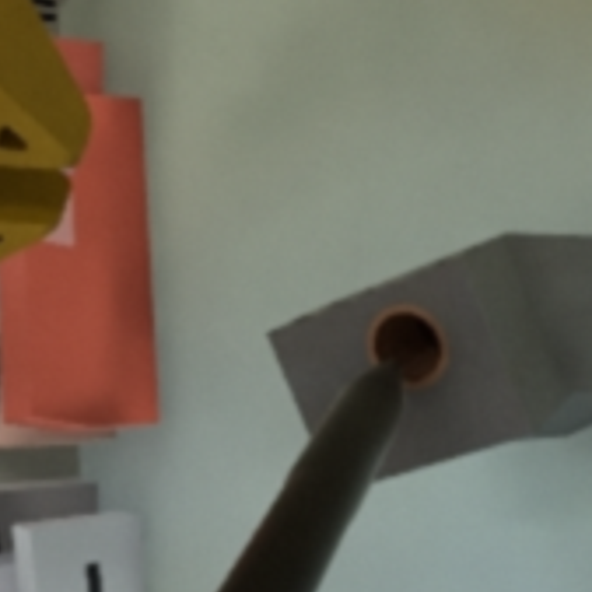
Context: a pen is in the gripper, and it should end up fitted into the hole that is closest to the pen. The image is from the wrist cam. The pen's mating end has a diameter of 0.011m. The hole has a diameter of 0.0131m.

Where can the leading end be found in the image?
(392, 367)
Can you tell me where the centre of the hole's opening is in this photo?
(407, 347)
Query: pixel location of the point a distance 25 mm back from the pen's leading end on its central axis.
(360, 425)
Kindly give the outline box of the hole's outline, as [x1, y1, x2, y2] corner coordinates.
[373, 312, 441, 382]
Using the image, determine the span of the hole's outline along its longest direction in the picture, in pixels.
74
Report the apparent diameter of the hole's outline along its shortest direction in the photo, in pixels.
64
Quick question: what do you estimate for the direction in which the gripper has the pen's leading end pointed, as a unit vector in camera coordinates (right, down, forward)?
[0.27, -0.30, 0.91]
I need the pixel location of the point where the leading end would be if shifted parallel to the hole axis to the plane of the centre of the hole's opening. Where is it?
(398, 363)
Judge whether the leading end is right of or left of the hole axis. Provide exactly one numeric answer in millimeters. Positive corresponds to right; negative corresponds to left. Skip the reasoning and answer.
-2
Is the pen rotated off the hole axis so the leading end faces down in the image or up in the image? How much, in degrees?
5° up
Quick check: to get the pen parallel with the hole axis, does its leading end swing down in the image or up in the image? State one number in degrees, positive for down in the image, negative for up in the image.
5
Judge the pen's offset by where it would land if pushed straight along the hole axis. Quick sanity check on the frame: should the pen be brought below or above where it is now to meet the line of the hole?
Above
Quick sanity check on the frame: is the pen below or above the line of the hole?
Below
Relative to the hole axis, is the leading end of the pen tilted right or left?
left
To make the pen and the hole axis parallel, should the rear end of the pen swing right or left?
left
